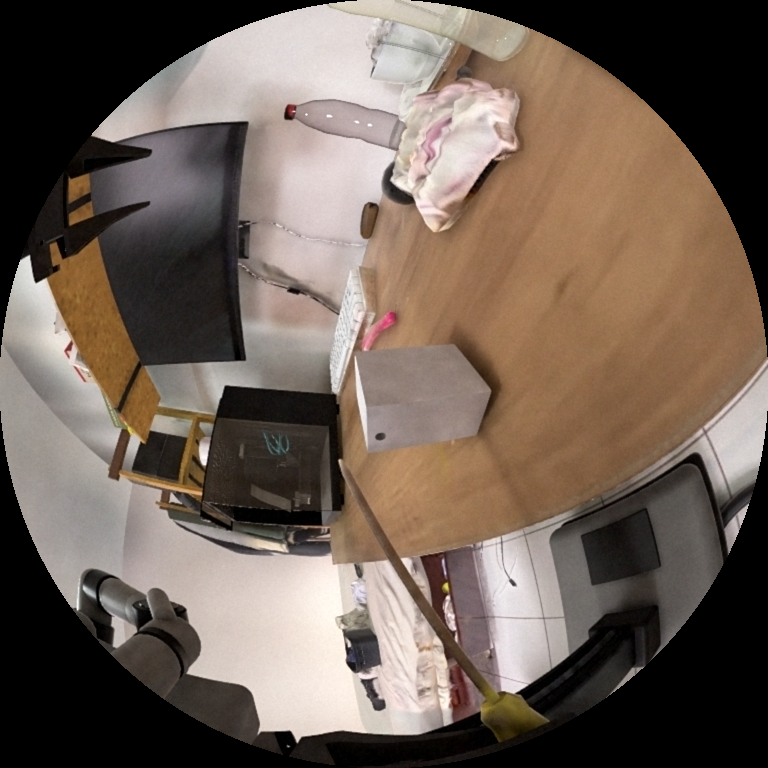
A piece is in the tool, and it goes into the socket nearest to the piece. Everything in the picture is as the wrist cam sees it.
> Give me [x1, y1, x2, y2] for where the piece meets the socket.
[290, 380, 430, 520]
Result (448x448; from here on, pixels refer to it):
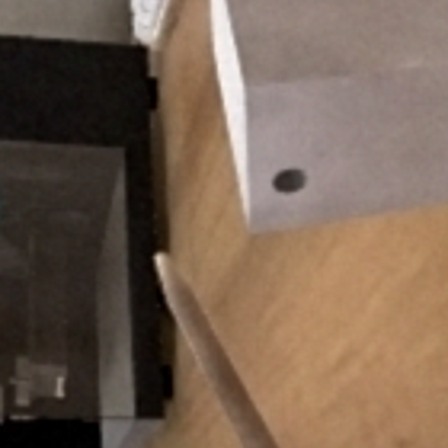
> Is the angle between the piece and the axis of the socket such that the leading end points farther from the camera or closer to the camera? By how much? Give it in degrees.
closer, 2°
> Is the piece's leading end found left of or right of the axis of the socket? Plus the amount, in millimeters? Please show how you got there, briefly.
Leading end at (161, 256), socket at (290, 181)
Gap along the axis ≈ 2.2 mm
Pushed straight in, it lands at (159, 245)
Its miss has a component of 139.4 px left
Scale that way ≈ 6.73 px/mm
Offset = 139.4 / 6.73 = 20.7 mm
So: left, 20.7 mm
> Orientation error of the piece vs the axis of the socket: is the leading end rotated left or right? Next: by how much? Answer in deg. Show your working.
Leading end at (161, 256)
30 mm back along its center line: (246, 420)
If it were straight, that would be at (182, 435)
The difference has a component of 65.5 px right
At about 7.65 px/mm, that's 65.5 / 7.65 = 8.6 mm
Its back end leans asin(8.6 / 30) = 17° that way, so its leading end points left
So: left, 17°
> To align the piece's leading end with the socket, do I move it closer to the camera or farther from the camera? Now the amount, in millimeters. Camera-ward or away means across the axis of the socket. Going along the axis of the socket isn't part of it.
closer, 9.9 mm
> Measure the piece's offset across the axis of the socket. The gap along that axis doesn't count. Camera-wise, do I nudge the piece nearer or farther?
nearer
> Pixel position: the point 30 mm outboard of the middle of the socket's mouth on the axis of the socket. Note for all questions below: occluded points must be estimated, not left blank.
(335, 357)
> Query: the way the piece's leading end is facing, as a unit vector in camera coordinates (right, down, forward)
[-0.47, -0.55, 0.69]
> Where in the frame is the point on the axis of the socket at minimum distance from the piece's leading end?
(292, 192)
